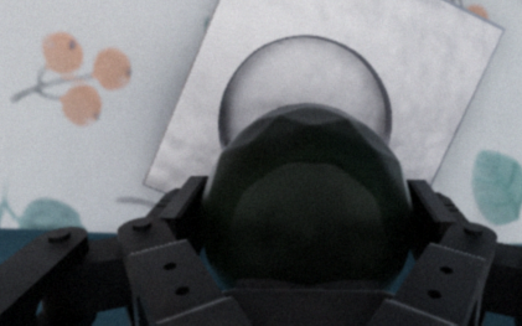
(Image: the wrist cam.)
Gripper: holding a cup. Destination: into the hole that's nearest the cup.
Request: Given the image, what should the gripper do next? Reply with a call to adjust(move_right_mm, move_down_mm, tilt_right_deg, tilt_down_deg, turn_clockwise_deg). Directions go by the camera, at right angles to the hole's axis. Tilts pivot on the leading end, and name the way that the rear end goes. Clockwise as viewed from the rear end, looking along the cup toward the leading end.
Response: adjust(0.1, -29.0, 4, 5, 0)
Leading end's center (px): (307, 189)
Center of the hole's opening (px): (306, 124)
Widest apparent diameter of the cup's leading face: 173 px
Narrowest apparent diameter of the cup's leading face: 170 px
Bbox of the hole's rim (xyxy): [218, 35, 392, 208]
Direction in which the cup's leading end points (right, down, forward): [-0.01, -0.05, 1.00]
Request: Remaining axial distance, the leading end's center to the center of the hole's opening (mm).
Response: Can't tell exactly from nearly end-on: about 0 to 17 mm. A side view would help.
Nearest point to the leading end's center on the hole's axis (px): (307, 126)
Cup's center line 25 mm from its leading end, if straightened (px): (312, 207)
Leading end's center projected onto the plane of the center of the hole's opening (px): (306, 185)
